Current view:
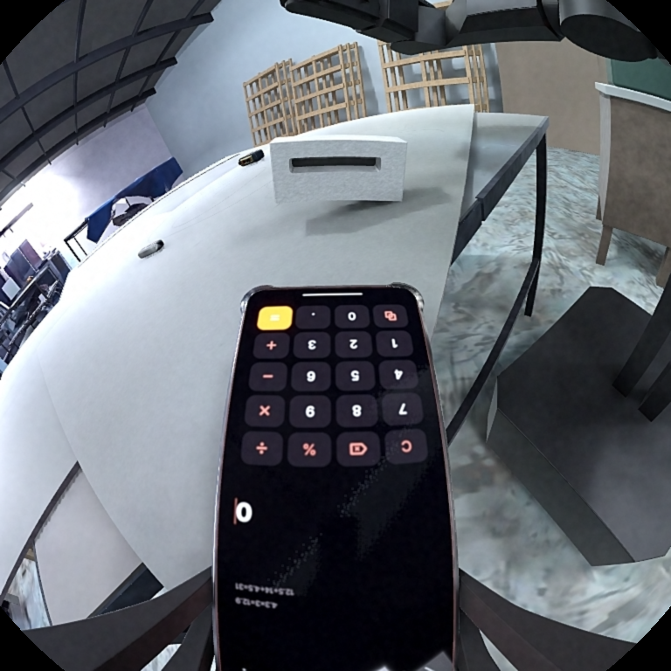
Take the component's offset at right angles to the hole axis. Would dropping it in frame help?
No
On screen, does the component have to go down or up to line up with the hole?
Up
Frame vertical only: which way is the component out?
Toward the bottom
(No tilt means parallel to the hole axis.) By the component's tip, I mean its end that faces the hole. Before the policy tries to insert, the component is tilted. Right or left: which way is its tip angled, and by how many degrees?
Right, 2 degrees
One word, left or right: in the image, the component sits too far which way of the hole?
left
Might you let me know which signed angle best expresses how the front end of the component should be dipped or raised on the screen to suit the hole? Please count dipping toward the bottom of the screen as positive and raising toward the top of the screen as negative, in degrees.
+11°
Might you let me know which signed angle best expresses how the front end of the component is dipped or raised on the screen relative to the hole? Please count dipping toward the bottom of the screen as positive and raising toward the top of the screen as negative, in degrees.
-11°
